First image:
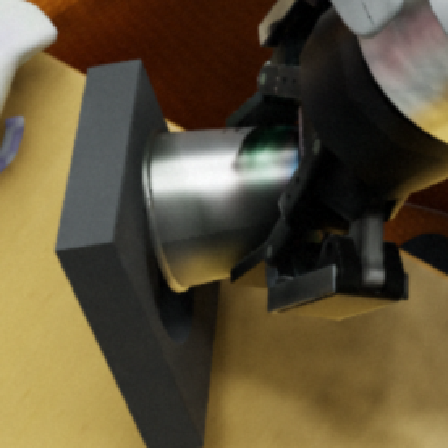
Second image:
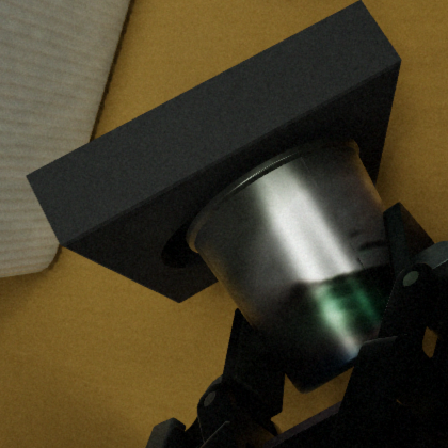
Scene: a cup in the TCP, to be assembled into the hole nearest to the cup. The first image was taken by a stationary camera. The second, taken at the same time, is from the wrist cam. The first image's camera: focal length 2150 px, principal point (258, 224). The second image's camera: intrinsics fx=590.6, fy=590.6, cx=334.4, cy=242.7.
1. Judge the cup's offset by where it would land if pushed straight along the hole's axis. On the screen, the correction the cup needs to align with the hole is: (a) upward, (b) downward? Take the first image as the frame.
(b) downward
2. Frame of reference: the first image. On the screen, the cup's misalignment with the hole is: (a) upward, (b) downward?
(a) upward
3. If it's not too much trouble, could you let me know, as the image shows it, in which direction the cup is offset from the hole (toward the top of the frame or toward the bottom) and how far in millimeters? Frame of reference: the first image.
Toward the top of the frame, 20.9 mm
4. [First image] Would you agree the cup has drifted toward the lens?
Yes
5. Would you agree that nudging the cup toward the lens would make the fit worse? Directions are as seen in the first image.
Yes
